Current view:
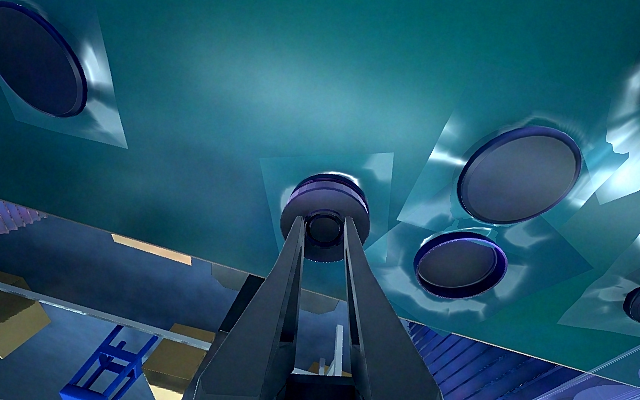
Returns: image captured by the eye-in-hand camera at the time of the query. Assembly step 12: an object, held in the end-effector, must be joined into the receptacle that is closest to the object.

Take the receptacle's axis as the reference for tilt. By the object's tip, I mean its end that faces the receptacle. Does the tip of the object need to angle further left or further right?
Further right

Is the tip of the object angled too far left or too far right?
Too far left

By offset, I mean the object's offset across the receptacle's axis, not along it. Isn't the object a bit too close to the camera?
Yes

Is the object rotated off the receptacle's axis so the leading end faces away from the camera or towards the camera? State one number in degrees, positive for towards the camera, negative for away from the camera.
-1

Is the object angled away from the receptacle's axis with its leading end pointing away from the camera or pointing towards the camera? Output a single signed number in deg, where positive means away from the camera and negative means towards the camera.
1
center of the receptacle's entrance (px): (326,216)
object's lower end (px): (325,218)
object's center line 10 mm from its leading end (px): (324,227)
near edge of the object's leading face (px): (332,181)
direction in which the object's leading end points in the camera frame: [0.04, -0.45, 0.89]
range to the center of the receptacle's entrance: 15.6 cm
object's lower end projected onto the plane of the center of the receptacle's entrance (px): (327,207)
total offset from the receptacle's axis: 8 mm
